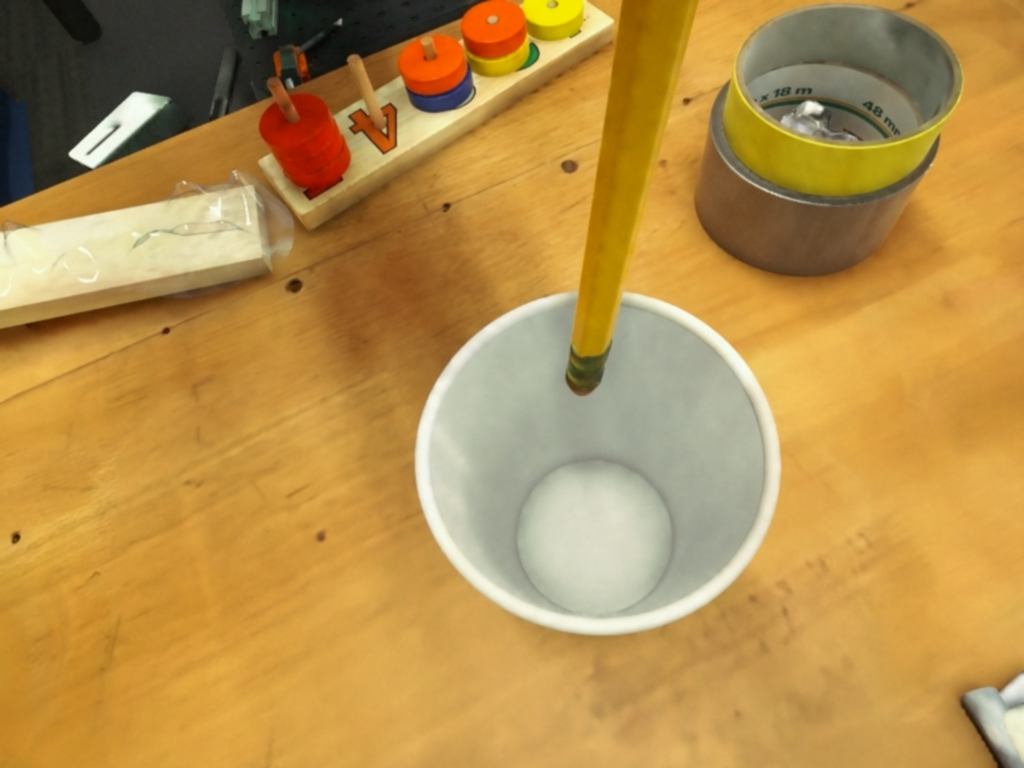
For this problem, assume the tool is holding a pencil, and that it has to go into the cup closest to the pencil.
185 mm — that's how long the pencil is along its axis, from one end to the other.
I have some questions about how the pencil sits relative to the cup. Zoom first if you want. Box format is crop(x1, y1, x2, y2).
crop(360, 168, 960, 768)
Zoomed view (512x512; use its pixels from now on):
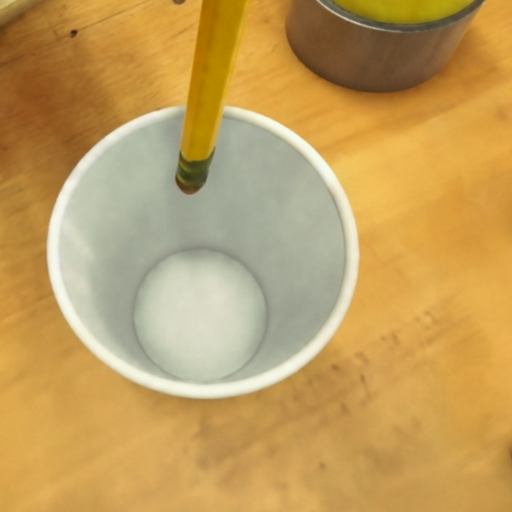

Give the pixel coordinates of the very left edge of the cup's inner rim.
(55, 235)

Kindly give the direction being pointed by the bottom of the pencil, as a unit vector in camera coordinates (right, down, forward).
[0.00, 0.46, 0.89]

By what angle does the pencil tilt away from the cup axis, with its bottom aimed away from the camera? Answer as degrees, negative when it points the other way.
-1

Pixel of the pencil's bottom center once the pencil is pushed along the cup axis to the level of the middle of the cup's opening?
(191, 206)

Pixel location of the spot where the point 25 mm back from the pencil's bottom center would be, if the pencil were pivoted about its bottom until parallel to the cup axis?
(188, 137)

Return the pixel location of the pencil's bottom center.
(190, 184)

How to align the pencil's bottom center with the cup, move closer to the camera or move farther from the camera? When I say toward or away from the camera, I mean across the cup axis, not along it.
Closer

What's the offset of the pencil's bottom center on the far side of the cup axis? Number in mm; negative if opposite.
8.0

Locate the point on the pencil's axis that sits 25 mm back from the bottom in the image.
(201, 134)

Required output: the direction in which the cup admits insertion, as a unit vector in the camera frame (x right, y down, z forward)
[0.12, 0.44, 0.89]

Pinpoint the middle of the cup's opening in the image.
(197, 231)

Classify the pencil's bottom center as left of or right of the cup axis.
Left

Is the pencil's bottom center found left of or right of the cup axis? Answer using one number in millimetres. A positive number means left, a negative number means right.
1.3

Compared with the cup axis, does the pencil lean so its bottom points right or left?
Left
